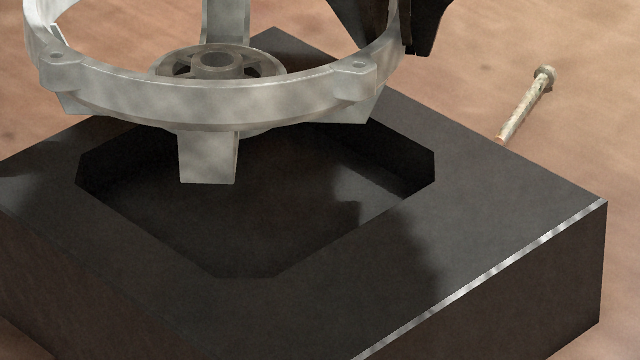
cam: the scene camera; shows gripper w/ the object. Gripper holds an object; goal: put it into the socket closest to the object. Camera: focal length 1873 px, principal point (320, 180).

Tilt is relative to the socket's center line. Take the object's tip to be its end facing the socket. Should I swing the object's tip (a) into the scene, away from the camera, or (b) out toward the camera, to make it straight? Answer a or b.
a
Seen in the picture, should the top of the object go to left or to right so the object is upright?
left
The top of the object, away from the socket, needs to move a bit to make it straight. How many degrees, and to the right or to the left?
3.5° to the left
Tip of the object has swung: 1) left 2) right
1
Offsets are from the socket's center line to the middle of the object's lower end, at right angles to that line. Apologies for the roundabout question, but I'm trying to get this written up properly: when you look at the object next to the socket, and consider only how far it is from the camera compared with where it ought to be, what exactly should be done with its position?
Move it closer to the camera
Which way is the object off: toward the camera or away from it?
Away from the camera, 10 mm.
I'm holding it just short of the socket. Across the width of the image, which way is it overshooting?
To the left.
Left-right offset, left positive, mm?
8 mm
